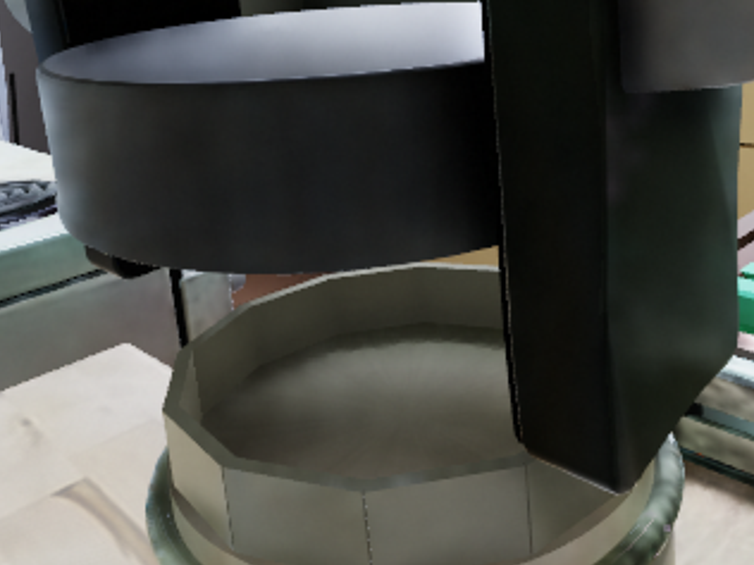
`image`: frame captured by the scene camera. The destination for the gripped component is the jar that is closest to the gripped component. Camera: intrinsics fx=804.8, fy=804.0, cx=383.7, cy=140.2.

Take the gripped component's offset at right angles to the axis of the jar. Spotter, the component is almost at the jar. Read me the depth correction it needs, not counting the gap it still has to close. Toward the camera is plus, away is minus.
+2.0 mm

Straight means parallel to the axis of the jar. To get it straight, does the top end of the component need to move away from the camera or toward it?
Away

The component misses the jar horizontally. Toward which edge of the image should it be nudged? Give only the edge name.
right

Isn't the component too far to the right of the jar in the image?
No

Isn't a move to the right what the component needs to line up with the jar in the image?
Yes
